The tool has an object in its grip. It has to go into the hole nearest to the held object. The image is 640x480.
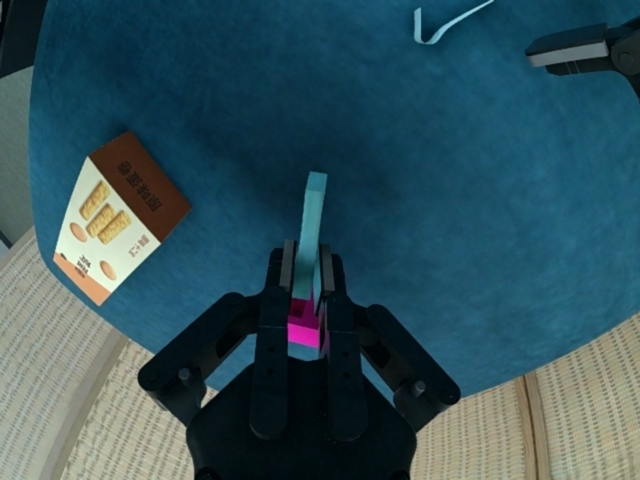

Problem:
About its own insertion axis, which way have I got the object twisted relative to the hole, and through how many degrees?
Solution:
Counterclockwise, through 5 degrees.

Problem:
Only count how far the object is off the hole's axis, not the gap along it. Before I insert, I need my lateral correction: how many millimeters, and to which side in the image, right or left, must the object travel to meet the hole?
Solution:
2.6 mm, left

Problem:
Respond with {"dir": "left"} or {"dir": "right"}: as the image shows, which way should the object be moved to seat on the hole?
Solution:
{"dir": "left"}

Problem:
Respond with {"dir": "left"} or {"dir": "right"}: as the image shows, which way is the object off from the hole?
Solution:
{"dir": "right"}

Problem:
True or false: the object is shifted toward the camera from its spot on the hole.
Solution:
True
